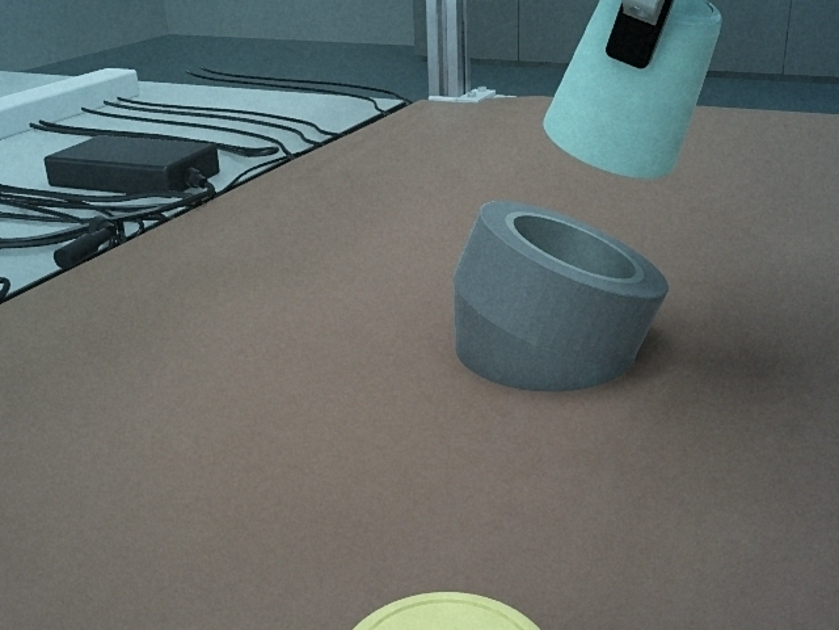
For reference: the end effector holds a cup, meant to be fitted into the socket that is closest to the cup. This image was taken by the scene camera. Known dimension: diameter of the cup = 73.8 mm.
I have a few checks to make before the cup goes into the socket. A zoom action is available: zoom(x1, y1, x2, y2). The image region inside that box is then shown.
zoom(470, 70, 780, 380)
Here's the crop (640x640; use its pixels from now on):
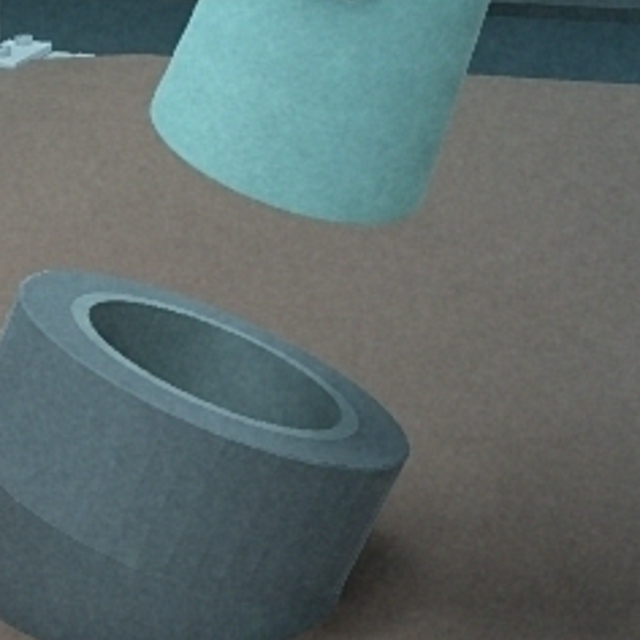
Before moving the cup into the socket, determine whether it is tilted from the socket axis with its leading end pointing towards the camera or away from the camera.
away
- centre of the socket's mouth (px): [215, 362]
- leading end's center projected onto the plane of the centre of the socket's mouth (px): [191, 359]
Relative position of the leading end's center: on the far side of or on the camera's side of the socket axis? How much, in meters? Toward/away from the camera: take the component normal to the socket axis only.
Hard to tell from this view: somewhere between 0.010 m to the camera's side and 0.002 m to the far side. I'd look again from closer, or from another side.
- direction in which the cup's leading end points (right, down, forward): [-0.24, 0.78, 0.57]
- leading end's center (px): [286, 149]
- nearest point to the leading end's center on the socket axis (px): [311, 155]
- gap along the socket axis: 0.062 m
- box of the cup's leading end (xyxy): [149, 81, 423, 224]
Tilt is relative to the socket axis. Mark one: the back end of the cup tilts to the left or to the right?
left
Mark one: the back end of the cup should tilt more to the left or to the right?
right
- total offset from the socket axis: 0.009 m
